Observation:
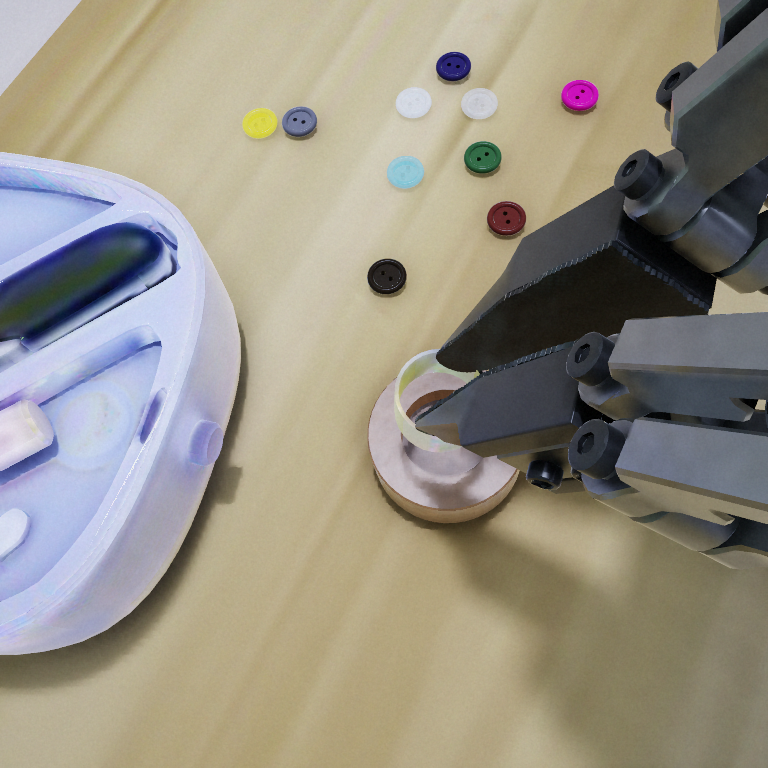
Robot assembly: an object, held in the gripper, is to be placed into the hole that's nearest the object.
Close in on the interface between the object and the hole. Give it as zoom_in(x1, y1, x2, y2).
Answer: zoom_in(350, 330, 520, 500)
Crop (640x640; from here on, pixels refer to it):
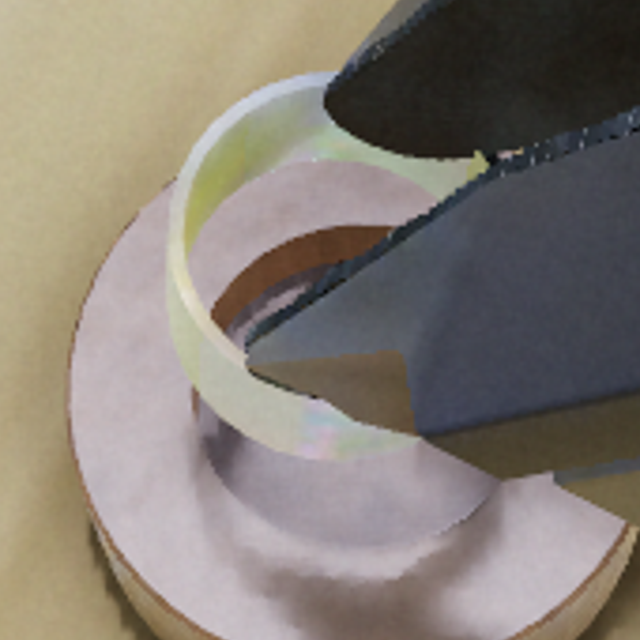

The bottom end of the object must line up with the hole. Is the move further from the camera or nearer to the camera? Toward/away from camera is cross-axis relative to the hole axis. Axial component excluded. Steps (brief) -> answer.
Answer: Bottom at [334, 300], hole at [361, 383]
Gap along the axis ≈ 18.8 mm
Pushed straight in, it lands at [342, 401]
Its miss has a component of 16.9 px nearer to the camera
Scale that way ≈ 14.68 px/mm
Offset = 16.9 / 14.68 = 1.2 mm
Final answer: Further

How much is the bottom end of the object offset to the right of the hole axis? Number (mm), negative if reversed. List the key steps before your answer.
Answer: Bottom at [334, 300], hole at [361, 383]
Gap along the axis ≈ 18.8 mm
Pushed straight in, it lands at [342, 401]
Its miss has a component of 20.2 px to the left
Scale that way ≈ 15.47 px/mm
Offset = 20.2 / 15.47 = 1.3 mm
Final answer: -1.3

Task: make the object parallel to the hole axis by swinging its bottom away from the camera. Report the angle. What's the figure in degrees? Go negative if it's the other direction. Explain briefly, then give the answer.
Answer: If it were straight, the object would be seen about 20° from end-on
It's seen about 20° from end-on
Its upper end leans 20 - 20 = 0°
Final answer: 0

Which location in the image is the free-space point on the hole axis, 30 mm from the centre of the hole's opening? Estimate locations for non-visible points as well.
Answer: [351, 209]

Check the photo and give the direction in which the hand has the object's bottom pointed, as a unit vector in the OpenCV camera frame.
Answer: [0.01, 0.38, 0.93]

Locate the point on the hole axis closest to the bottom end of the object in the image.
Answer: [355, 280]

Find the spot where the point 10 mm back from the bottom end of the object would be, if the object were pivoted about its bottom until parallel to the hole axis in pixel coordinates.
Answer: [329, 238]
